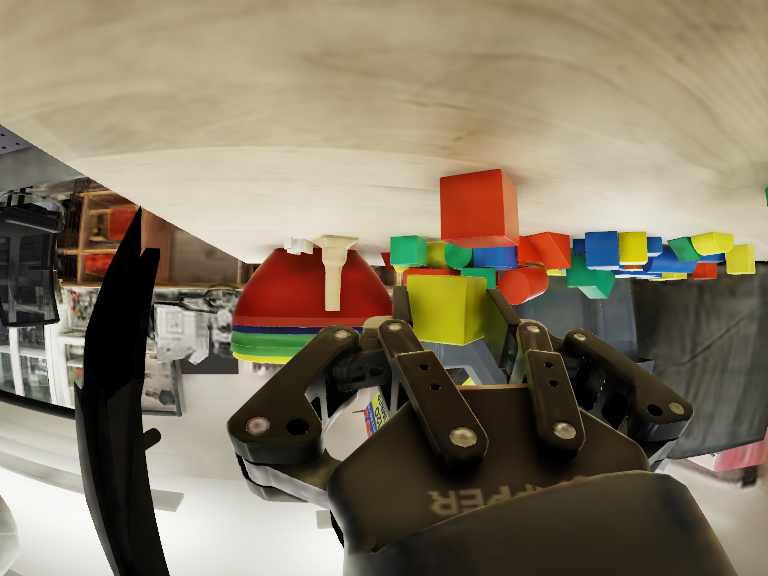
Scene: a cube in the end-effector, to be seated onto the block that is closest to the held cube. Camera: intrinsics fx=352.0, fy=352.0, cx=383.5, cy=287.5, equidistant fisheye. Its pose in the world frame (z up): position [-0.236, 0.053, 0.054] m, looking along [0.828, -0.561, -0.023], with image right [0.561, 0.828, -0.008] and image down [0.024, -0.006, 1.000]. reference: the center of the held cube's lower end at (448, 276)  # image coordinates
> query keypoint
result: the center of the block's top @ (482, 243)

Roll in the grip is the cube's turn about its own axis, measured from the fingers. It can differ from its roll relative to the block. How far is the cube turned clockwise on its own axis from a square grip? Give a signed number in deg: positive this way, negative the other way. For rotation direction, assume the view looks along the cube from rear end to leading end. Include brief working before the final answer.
Across its leading end, its midline runs from (421, 275) to (477, 276)
Square in the fingers, that would run from (418, 275) to (478, 277)
So it's rolled about 34° anticlockwise
=> -34
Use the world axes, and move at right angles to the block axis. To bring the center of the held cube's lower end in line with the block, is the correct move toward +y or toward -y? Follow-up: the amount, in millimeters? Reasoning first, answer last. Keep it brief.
Move to the right ≈ 15.7 mm, along [0.36, 0.93, 0.00]
Move further from the camera ≈ -3.1 mm, along [0.93, -0.36, 0.00]
y: 15.7 × 0.93 + -3.1 × -0.36 = 15.7 mm
=> +y, 15.7 mm
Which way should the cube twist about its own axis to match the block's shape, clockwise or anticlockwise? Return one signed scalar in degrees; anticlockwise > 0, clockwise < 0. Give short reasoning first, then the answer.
Across its leading end, its midline runs from (421, 275) to (477, 276)
Matched to the block, that would run from (422, 275) to (477, 276)
So it's rolled about 1° clockwise
=> +1
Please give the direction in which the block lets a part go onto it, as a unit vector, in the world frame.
[0.00, 0.00, -1.00]
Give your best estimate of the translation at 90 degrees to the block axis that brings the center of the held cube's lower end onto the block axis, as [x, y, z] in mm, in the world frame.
[2.7, 15.8, 0.0]
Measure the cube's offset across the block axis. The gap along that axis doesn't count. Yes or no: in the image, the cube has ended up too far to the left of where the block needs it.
Yes
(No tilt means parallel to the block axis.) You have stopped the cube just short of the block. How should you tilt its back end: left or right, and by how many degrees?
Right, 2°
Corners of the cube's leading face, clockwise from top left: (406, 274), (466, 275), (487, 277), (434, 276)
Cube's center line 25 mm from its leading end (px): (446, 329)
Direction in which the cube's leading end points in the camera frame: [0.03, -1.00, -0.02]
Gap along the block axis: 14.9 mm
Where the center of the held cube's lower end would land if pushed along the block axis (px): (448, 244)
